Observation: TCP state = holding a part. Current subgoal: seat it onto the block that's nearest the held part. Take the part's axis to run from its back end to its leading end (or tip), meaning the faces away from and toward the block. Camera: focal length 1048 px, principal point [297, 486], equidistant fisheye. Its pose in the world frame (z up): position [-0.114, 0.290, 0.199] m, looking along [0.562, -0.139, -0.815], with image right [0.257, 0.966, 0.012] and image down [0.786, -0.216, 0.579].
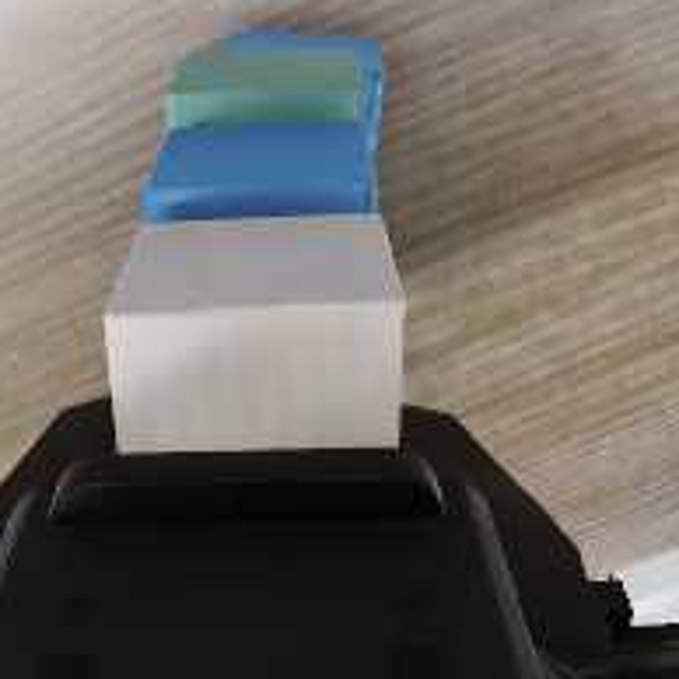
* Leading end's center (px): [266, 430]
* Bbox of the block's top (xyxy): [138, 180, 379, 576]
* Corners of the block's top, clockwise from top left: [138, 187], [379, 180], [369, 572], [177, 576]
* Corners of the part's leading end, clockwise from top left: [140, 218], [381, 213], [369, 604], [174, 607]
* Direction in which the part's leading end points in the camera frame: [-0.01, -0.53, 0.85]
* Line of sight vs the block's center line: 31°
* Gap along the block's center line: 4.6 mm
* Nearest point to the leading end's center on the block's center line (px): [265, 417]
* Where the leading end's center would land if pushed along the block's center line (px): [266, 412]
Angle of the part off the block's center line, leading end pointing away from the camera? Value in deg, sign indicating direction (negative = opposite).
3
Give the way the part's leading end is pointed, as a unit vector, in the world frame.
[0.05, -0.01, -1.00]
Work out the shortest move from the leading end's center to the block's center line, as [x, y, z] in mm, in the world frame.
[-2.0, 0.5, 0.0]
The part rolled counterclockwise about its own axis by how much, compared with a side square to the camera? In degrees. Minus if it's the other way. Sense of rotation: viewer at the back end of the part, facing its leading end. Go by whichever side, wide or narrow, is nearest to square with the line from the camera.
3
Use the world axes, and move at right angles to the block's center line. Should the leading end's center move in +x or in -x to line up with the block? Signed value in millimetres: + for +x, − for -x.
-2.0
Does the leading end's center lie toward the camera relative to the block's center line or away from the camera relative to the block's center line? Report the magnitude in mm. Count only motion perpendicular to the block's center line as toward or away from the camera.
Away, 2.1 mm
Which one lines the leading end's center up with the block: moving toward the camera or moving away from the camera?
Toward
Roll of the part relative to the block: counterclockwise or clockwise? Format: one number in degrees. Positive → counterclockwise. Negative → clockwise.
0
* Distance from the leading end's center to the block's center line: 2.1 mm
